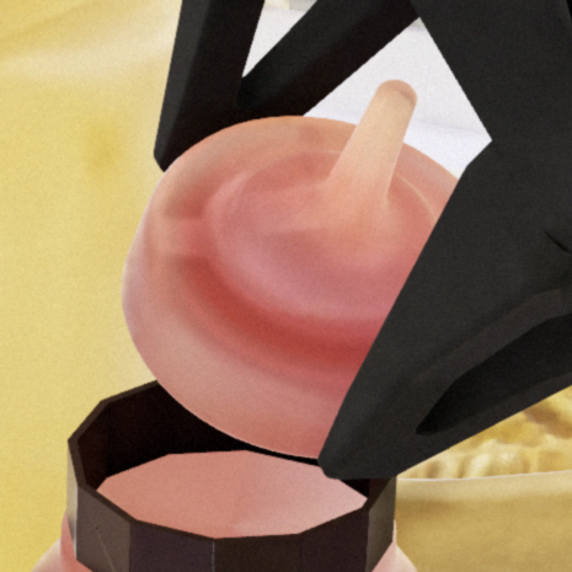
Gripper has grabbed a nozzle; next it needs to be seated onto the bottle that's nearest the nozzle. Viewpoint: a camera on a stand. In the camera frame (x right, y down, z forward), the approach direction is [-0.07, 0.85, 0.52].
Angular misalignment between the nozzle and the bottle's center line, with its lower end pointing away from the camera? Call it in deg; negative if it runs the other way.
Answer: 23
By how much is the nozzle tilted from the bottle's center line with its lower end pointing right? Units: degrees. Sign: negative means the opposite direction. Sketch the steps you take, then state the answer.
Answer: Lower end at (304, 316)
50 mm back along its center line: (394, 107)
If it were straight, that would be at (322, 12)
The difference has a component of 75.1 px right
At about 7.07 px/mm, that's 75.1 / 7.07 = 10.6 mm
Its upper end leans asin(10.6 / 50) = 12° that way, so its lower end points left
So: -12
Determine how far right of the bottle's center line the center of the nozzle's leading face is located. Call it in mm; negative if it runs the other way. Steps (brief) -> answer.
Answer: Lower end at (304, 316), bottle at (231, 453)
Gap along the axis ≈ 21.4 mm
Pushed straight on, it lands at (297, 438)
Its miss has a component of 65.3 px right
Scale that way ≈ 6.55 px/mm
Offset = 65.3 / 6.55 = 10.0 mm
So: 10.0
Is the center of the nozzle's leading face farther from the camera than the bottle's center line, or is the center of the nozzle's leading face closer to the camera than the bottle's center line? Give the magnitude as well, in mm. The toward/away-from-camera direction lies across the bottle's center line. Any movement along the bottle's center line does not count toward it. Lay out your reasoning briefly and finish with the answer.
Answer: Lower end at (304, 316), bottle at (231, 453)
Gap along the axis ≈ 21.4 mm
Pushed straight on, it lands at (297, 438)
Its miss has a component of 18.3 px farther from the camera
Scale that way ≈ 3.39 px/mm
Offset = 18.3 / 3.39 = 5.4 mm
So: farther, 5.4 mm
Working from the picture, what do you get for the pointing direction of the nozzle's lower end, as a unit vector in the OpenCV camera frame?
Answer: [-0.28, 0.55, 0.79]
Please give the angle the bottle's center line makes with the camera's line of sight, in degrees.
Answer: 59 degrees
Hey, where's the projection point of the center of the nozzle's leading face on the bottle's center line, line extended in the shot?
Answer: (237, 330)
